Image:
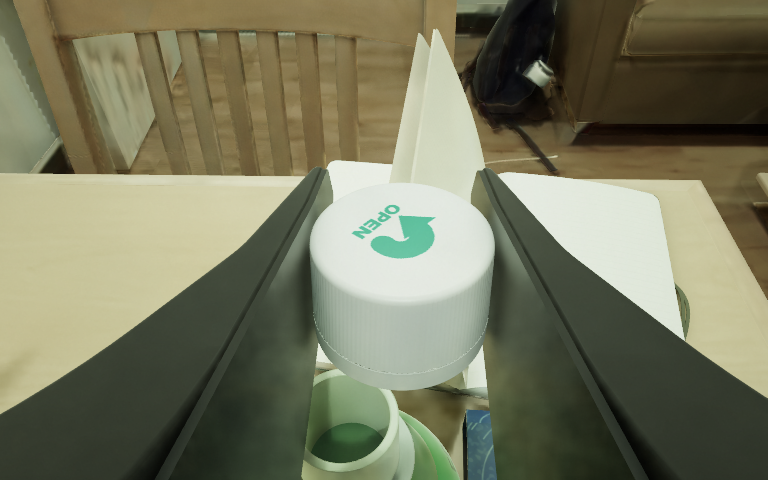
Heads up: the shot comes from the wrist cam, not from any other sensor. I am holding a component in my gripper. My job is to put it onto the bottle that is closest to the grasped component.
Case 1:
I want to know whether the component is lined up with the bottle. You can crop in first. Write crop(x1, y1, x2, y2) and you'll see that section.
crop(230, 140, 570, 480)
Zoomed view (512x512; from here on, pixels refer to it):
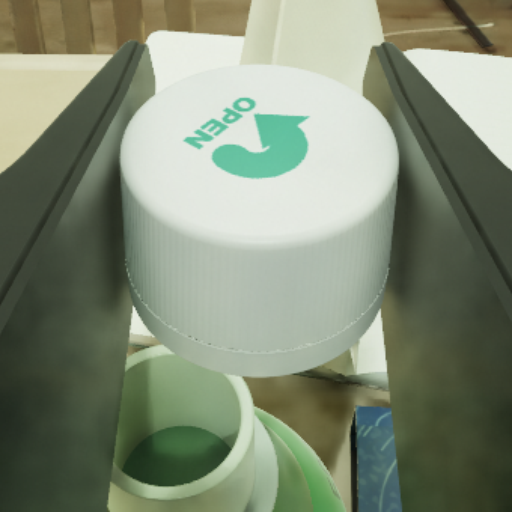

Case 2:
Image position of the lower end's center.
[256, 269]

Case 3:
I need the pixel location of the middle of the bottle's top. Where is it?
[170, 415]

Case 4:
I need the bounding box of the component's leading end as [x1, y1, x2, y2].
[128, 183, 385, 378]

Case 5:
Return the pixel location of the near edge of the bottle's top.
[173, 501]

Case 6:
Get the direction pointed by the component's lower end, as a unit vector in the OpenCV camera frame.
[0.01, 0.76, 0.65]

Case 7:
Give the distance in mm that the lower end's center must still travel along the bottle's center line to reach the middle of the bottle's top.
34.2 mm

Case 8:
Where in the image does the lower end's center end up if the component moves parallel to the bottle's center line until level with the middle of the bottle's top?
[256, 406]

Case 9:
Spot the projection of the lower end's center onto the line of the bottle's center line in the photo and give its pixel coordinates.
[149, 280]

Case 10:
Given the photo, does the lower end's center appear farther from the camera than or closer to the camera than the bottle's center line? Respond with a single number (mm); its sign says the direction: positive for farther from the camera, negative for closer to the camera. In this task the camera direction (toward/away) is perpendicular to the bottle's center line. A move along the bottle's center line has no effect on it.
0.3

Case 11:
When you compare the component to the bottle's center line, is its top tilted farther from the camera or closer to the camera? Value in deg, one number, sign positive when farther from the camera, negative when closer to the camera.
5

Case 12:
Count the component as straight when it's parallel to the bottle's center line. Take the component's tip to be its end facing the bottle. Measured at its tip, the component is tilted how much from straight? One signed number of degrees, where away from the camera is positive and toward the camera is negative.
-5°
